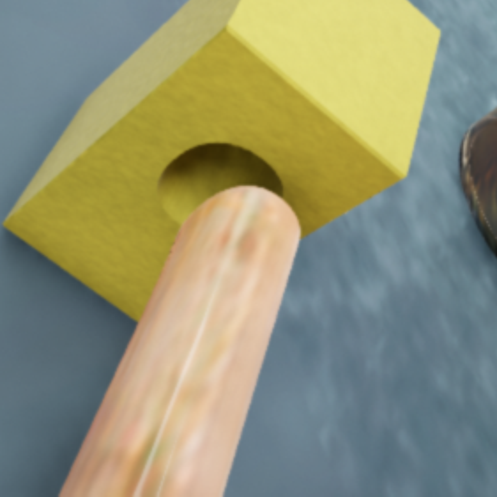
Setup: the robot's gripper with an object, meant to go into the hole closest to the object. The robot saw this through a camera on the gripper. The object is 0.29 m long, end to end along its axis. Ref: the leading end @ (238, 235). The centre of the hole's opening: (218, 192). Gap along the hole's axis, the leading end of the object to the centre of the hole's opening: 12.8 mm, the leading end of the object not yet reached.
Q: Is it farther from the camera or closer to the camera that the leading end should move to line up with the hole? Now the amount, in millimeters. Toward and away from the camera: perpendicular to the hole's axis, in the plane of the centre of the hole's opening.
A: Farther, 5.5 mm
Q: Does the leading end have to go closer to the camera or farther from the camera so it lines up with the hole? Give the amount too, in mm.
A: Farther, 5.5 mm
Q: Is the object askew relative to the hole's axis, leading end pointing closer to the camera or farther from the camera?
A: Farther
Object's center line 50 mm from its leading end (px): (166, 429)
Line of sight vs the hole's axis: 50°
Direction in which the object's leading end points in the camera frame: [0.17, -0.45, 0.88]
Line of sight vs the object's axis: 39°
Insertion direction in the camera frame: [0.26, -0.61, 0.75]
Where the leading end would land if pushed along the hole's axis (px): (256, 190)
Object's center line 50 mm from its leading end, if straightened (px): (145, 463)
